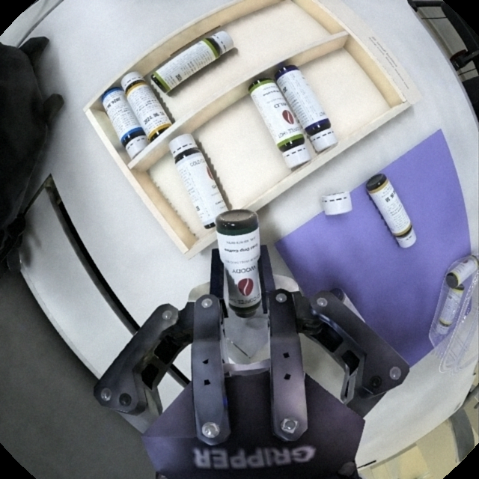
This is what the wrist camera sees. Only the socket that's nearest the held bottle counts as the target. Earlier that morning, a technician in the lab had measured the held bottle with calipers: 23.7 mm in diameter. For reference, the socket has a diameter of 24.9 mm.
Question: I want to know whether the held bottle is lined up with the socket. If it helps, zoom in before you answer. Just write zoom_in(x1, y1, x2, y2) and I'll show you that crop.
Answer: zoom_in(160, 210, 340, 390)
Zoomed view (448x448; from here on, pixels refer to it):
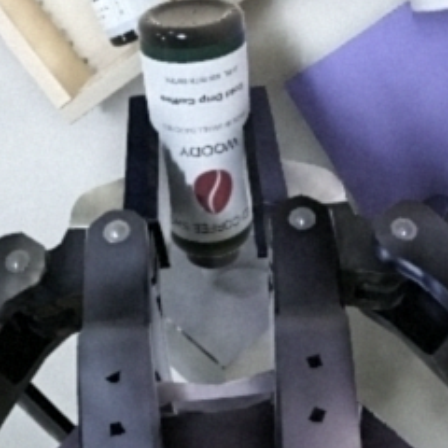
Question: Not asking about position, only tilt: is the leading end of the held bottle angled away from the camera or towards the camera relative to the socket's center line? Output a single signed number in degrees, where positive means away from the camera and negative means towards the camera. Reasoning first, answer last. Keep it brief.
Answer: If it were straight, the held bottle would be seen about 43° from end-on
It's seen about 46° from end-on
Its rear end leans 46 - 43 = 3° away from the camera, so its leading end points towards the camera
Answer: -3
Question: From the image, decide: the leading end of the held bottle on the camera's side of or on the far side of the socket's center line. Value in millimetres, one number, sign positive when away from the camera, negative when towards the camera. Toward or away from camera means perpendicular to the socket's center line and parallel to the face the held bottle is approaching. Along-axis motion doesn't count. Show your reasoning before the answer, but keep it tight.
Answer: Leading end at [213, 248], socket at [241, 262]
Gap along the axis ≈ 13.2 mm
Pushed straight in, it lands at [216, 277]
Its miss has a component of 12.4 px towards the camera
Scale that way ≈ 2.48 px/mm
Offset = 12.4 / 2.48 = 5.0 mm
Answer: -5.0
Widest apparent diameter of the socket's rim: 81 px
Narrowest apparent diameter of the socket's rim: 60 px
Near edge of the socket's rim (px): [245, 294]
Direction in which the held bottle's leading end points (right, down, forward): [0.09, 0.90, 0.43]
